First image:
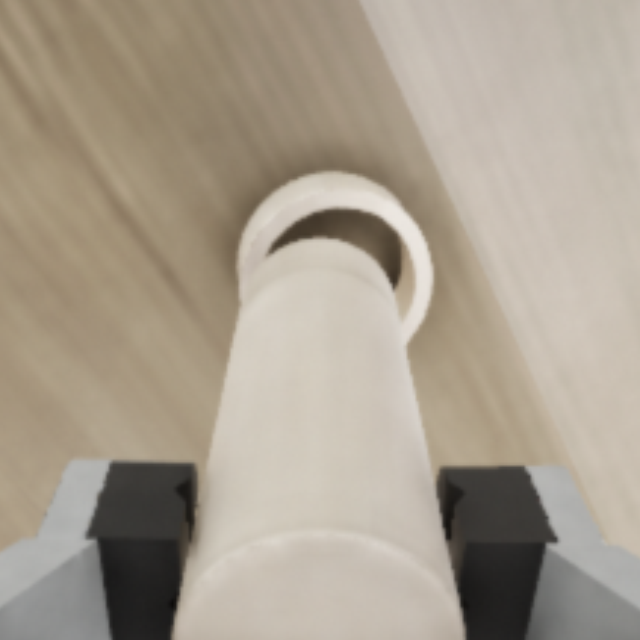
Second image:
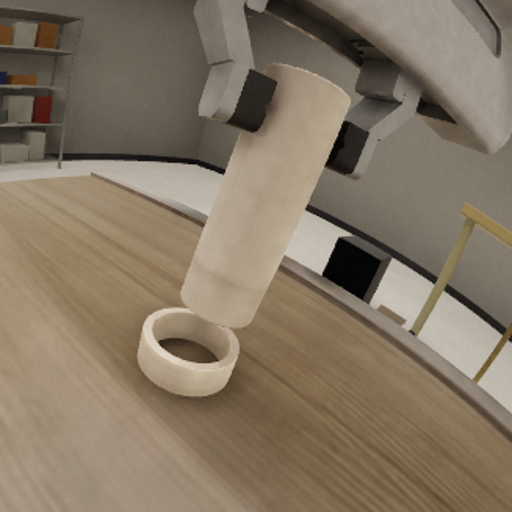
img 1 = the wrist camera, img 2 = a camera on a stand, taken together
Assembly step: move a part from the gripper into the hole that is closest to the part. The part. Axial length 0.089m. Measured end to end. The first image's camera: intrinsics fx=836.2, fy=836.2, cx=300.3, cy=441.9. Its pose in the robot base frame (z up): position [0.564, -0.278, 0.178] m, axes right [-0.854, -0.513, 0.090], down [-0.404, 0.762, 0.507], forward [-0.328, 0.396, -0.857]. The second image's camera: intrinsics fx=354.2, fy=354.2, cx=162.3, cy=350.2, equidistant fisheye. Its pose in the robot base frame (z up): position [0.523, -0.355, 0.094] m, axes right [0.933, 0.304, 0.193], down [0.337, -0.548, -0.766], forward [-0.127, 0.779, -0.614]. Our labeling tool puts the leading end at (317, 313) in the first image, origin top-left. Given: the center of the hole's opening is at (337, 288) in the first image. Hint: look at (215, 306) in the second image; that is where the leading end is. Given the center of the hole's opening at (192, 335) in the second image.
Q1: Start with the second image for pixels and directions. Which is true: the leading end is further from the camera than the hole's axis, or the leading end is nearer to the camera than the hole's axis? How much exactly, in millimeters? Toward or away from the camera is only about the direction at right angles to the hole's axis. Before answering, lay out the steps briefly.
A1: The second image: leading end at (215, 306), hole at (192, 335)
The first image: leading end at (317, 313), hole at (337, 288)
Let g be the gap along the axis, d the offset away from the second image's camera, and s the offset to the right in the second image
s ≈ 5.4 mm
In the second image it looks 13.6 mm out along the axis: 0.83 g + 0.56 d - 0.01 s = 13.6
In the first image it looks -5.1 mm across the axis (right is positive): -0.75 d - 0.67 s = -5.1
Solving: g = 15.1 mm, d = 2.0 mm
Answer: Further, 2.0 mm
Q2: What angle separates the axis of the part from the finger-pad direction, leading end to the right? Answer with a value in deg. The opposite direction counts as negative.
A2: -1
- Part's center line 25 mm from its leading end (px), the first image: (319, 370)
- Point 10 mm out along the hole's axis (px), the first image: (344, 305)
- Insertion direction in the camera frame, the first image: [-0.09, -0.51, 0.86]
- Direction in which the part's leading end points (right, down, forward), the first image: [0.01, -0.51, 0.86]
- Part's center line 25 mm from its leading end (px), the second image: (241, 248)
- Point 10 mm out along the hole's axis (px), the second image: (198, 315)
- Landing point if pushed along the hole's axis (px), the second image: (205, 337)
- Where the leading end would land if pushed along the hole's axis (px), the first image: (310, 285)
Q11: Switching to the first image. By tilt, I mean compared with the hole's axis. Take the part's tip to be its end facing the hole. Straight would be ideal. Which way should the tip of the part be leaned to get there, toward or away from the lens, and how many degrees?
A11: Toward the lens, 2°
